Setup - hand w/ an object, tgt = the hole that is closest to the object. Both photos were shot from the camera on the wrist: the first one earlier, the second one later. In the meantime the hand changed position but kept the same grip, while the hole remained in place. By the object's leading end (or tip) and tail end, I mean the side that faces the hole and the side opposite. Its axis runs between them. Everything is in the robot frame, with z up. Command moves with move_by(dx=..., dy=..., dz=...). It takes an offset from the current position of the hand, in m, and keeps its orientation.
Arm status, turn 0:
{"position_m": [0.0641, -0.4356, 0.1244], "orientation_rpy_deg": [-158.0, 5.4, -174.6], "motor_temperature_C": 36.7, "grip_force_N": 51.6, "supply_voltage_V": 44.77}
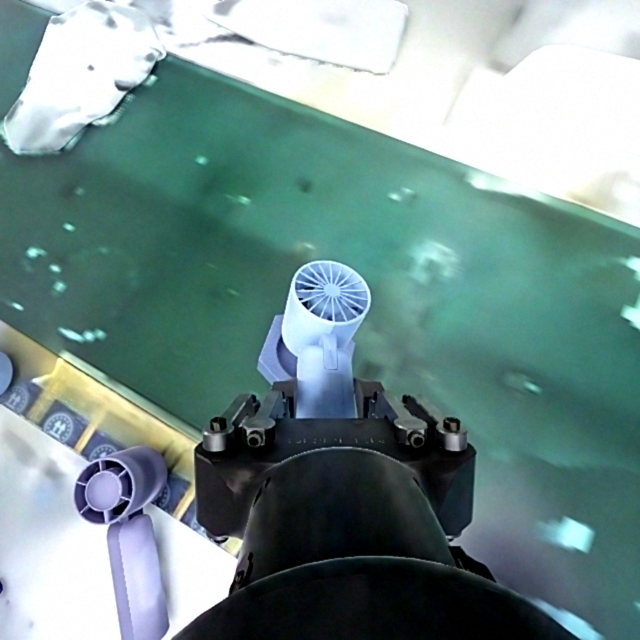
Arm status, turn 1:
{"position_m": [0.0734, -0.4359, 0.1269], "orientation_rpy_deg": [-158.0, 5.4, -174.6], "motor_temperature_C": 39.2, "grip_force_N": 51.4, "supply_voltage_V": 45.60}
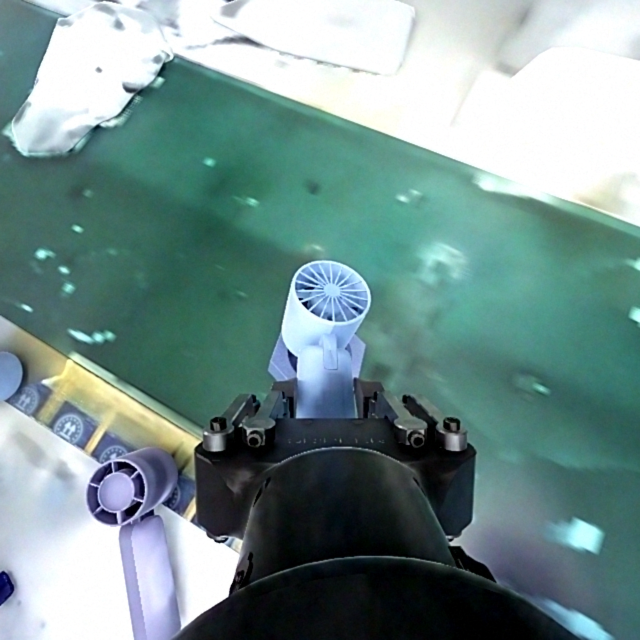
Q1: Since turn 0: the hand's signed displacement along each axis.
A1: [0.0093, -0.0003, 0.0025]
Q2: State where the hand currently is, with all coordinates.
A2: [0.0734, -0.4359, 0.1269]
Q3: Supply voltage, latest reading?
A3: 45.60 V
